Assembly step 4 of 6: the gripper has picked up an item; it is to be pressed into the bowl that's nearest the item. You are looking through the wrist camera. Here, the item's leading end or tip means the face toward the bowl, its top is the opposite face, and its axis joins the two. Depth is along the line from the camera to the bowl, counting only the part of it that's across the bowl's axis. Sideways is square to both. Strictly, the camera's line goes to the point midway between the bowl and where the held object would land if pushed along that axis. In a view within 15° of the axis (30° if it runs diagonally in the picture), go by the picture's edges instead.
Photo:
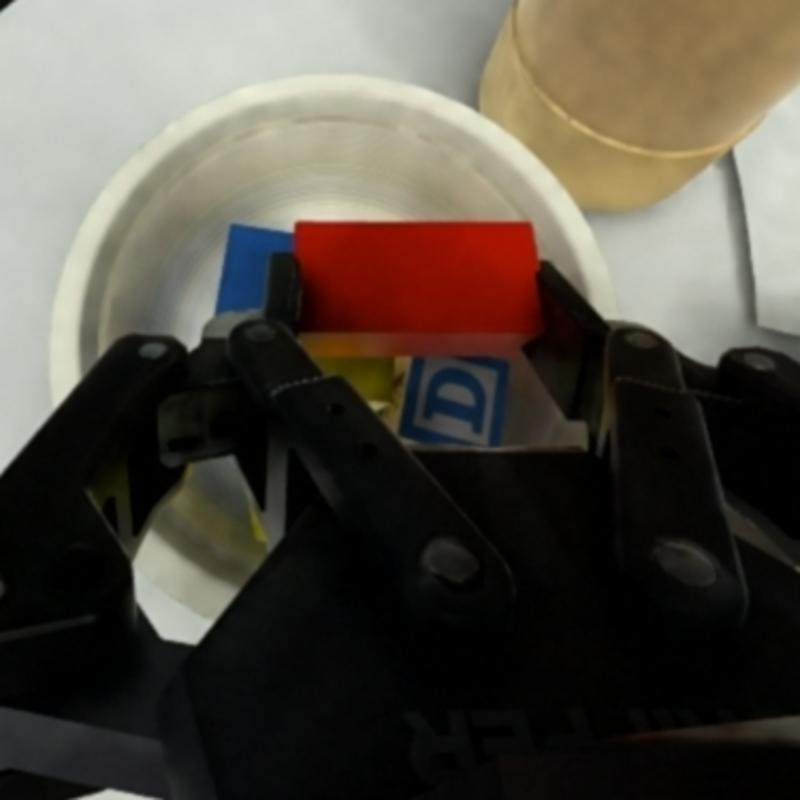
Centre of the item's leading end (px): [401, 306]
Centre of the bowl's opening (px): [339, 310]
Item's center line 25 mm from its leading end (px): [417, 276]
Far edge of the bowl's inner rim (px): [420, 108]
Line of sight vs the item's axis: 19 degrees
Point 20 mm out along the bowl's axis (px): [343, 290]
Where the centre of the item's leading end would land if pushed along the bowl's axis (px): [401, 307]
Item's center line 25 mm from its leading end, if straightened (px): [416, 279]
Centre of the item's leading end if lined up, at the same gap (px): [339, 309]
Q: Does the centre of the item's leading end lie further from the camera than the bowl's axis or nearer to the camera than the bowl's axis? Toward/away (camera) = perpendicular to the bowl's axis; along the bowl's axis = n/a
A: Further
